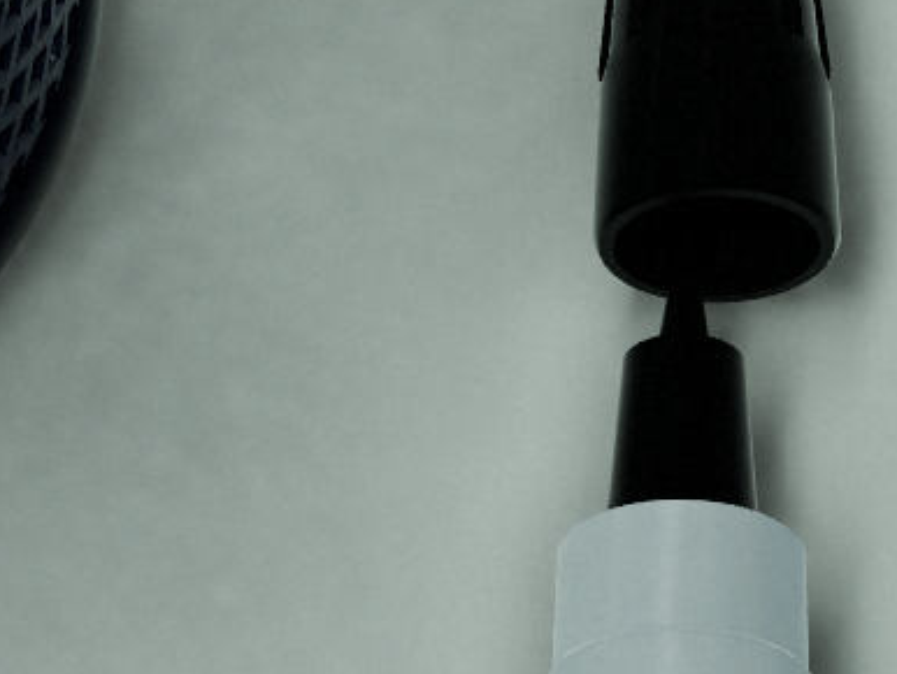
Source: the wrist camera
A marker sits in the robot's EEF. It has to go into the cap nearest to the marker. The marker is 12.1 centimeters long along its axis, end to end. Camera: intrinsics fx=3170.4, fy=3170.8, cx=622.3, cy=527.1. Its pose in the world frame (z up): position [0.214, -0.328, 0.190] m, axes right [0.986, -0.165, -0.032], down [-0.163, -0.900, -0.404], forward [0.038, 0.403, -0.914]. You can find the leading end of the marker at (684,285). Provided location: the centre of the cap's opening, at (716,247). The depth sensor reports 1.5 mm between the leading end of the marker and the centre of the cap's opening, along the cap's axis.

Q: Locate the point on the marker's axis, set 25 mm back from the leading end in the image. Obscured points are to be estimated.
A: (681,629)
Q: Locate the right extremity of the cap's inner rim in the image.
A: (821,246)
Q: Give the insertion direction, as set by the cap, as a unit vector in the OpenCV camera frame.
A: [0.00, -0.91, 0.40]
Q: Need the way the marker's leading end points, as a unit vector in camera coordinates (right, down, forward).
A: [0.02, -0.89, 0.46]
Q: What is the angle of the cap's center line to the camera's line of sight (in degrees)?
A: 61°
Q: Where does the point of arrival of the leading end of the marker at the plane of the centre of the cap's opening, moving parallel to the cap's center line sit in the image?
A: (684,265)
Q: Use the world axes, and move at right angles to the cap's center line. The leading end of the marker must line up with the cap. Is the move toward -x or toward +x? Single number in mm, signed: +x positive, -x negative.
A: 2.1
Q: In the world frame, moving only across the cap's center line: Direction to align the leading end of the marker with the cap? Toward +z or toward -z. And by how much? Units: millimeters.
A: +z, 2.3 mm
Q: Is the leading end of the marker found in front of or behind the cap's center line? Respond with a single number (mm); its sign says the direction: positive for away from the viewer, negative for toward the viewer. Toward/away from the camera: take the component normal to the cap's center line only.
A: 2.3
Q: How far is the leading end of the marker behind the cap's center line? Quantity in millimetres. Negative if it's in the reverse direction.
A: 2.3
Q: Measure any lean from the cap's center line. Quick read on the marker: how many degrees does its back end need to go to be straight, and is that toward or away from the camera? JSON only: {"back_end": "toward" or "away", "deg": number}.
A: {"back_end": "away", "deg": 4}
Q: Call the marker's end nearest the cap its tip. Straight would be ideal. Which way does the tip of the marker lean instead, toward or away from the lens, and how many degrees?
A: Away from the lens, 4°
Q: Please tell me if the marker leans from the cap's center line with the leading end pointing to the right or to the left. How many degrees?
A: Right, 1°
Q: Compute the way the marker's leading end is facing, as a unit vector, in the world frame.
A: [0.18, 0.98, -0.06]
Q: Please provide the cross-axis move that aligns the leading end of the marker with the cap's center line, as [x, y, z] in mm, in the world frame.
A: [2.1, -0.3, 2.3]
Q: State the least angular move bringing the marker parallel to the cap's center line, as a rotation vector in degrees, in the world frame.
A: [3, -1, 1]
